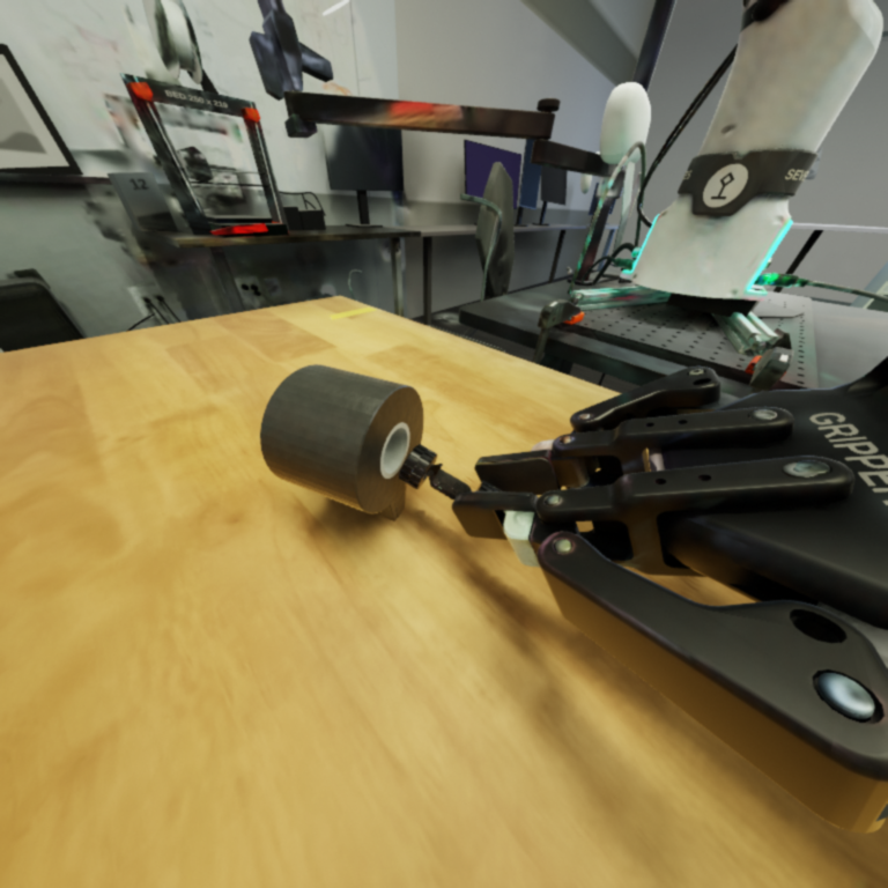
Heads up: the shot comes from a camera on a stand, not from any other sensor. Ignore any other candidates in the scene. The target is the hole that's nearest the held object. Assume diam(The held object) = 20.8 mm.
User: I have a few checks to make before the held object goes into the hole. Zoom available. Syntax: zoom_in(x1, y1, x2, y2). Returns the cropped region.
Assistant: zoom_in(370, 410, 490, 530)
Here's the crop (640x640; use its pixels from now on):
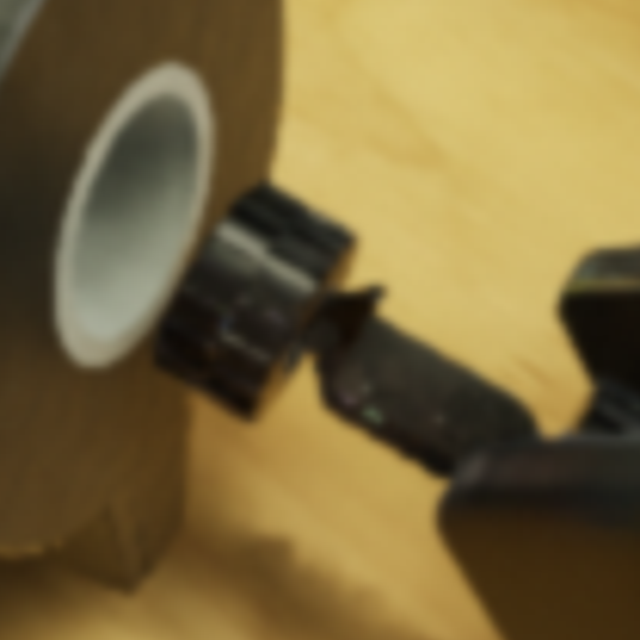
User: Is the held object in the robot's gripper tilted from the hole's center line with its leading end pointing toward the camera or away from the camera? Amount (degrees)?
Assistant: toward, 9°
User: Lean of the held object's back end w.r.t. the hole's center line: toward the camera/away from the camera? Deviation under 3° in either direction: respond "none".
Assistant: away
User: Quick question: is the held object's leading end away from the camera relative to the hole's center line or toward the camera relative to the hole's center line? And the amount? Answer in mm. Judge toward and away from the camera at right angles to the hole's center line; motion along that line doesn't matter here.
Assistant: away, 5.8 mm
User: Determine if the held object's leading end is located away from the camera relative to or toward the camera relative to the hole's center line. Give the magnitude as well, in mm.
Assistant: away, 5.8 mm
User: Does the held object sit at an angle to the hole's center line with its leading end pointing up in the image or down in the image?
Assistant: up
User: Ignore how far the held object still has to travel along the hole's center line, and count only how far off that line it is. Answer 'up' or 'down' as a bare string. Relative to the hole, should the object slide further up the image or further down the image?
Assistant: up
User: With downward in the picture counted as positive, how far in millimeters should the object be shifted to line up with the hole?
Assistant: -3.0 mm
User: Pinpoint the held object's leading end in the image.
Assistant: (208, 272)
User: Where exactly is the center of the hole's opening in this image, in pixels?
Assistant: (139, 216)
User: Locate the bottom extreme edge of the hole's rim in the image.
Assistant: (100, 339)
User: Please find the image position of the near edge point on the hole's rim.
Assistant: (86, 197)
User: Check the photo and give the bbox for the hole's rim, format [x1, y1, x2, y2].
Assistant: [72, 92, 199, 338]
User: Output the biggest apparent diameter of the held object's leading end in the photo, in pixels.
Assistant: 218 px
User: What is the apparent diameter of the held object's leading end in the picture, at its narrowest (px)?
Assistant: 43 px
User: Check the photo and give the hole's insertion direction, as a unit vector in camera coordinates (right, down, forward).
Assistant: [-0.92, -0.27, 0.27]
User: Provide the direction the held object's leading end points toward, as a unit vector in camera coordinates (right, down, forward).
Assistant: [-0.87, -0.49, 0.12]
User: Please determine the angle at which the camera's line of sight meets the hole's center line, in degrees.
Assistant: 66°
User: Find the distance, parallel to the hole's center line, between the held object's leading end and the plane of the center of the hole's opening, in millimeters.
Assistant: 6.0 mm
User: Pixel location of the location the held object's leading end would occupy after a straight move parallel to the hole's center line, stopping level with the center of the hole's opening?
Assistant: (153, 254)
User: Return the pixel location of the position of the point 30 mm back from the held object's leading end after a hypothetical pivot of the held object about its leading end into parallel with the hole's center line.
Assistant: (501, 366)
